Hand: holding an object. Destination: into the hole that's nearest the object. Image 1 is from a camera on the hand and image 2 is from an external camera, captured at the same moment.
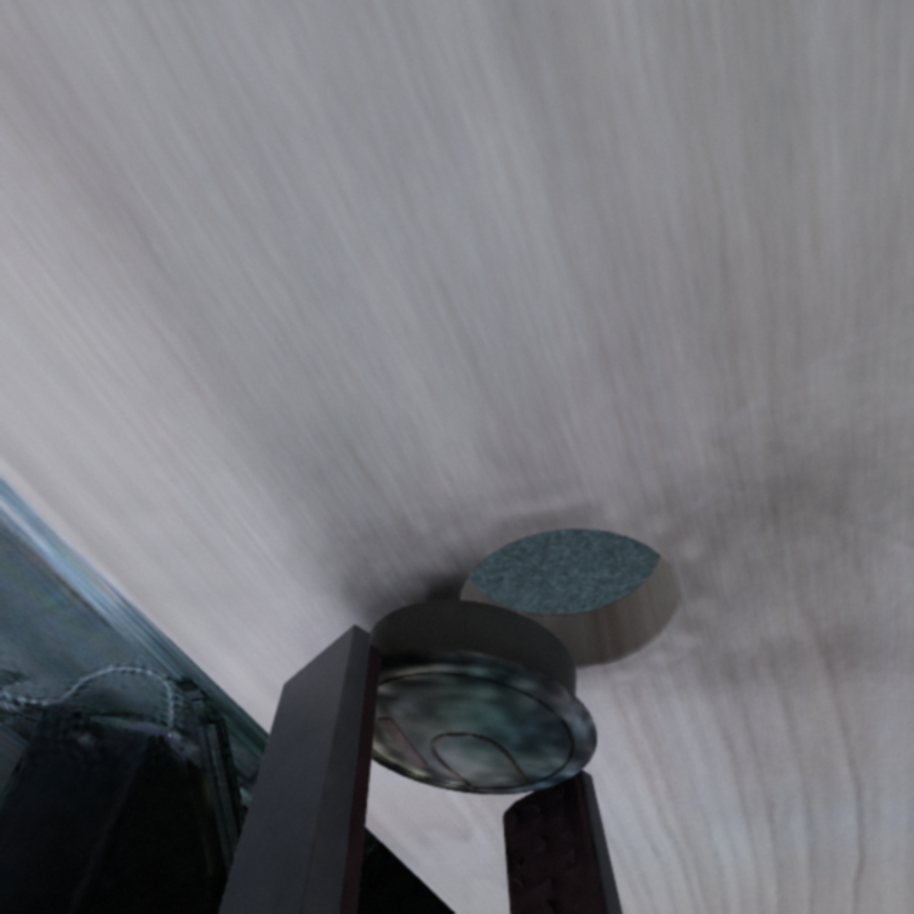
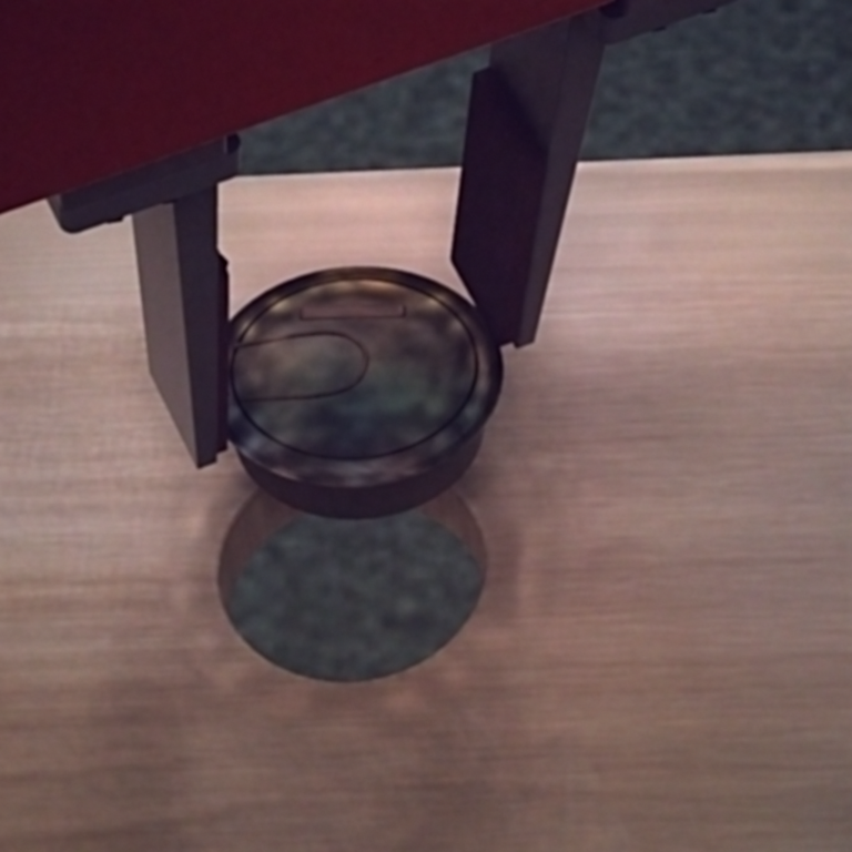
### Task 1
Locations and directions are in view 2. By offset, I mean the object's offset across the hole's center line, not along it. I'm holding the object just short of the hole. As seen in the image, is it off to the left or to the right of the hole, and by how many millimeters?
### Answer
To the right, 4.7 mm
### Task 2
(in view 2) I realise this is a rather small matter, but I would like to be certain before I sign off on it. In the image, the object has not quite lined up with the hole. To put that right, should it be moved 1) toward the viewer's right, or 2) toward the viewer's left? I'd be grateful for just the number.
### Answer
2
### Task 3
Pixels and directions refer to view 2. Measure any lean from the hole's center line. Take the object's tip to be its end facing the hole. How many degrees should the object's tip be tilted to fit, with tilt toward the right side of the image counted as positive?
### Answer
2.5°
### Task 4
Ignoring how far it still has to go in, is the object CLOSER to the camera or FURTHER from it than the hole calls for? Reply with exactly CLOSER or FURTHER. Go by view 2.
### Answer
FURTHER
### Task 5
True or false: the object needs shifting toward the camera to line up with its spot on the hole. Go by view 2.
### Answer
True
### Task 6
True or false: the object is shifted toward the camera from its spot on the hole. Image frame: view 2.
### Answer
False
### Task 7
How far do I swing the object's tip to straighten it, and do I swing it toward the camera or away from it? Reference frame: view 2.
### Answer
7.3°, away from the camera
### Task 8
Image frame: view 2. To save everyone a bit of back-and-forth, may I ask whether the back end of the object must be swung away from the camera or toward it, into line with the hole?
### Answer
Toward
